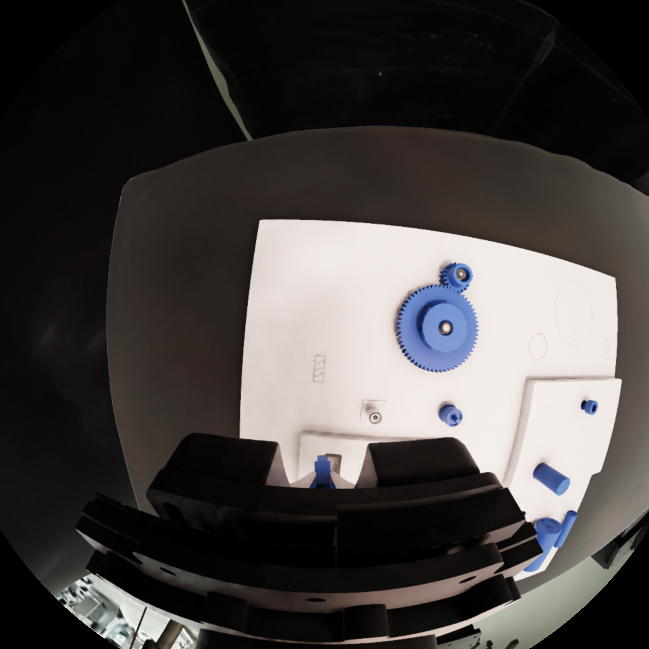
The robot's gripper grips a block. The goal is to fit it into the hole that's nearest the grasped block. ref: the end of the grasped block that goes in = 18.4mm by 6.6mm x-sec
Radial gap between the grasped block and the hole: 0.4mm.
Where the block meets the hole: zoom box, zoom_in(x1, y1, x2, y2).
zoom_in(270, 390, 380, 500)
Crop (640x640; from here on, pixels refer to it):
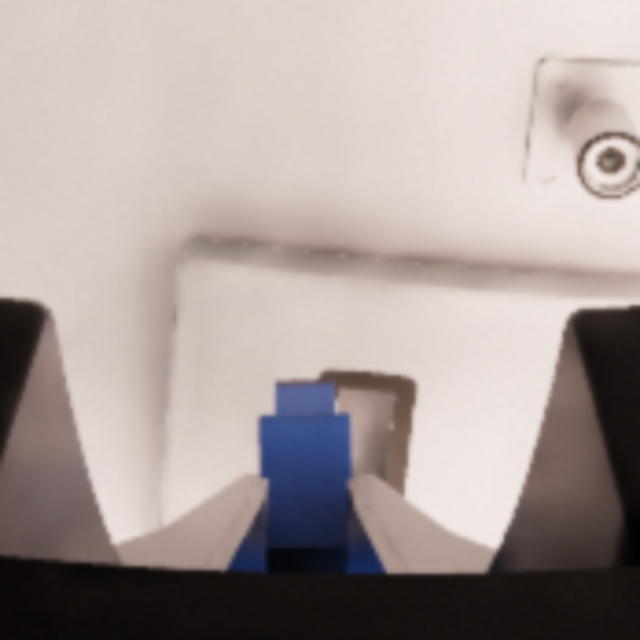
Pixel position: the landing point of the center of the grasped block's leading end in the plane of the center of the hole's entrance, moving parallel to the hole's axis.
[322, 371]
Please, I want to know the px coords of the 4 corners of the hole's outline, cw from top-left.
[337, 386], [396, 392], [381, 520], [323, 514]
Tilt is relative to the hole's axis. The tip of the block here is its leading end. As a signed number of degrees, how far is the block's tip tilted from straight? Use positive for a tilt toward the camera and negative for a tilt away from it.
+4°
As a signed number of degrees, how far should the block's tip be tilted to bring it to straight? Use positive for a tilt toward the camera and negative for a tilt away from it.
-4°
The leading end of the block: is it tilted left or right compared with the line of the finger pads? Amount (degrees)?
1° left
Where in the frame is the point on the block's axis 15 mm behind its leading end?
[307, 521]
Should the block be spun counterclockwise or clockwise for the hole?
Clockwise
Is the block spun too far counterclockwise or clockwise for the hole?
Counterclockwise
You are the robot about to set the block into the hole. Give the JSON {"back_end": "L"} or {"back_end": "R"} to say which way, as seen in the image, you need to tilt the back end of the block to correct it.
{"back_end": "L"}
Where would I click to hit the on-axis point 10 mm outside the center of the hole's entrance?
[354, 492]
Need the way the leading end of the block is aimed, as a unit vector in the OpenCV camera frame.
[-0.01, -0.04, 1.00]
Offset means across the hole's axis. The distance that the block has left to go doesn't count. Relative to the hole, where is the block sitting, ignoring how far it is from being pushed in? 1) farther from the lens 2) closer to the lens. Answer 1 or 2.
2
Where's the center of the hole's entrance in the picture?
[359, 455]
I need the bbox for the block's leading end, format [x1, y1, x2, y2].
[274, 378, 339, 511]
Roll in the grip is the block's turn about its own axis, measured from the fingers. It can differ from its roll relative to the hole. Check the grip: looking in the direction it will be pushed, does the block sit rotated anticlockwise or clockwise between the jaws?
It sits rotated anticlockwise between the jaws.
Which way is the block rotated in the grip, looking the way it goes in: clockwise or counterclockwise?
counterclockwise
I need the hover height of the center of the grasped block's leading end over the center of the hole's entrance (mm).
21.0
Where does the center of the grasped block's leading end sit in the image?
[307, 447]
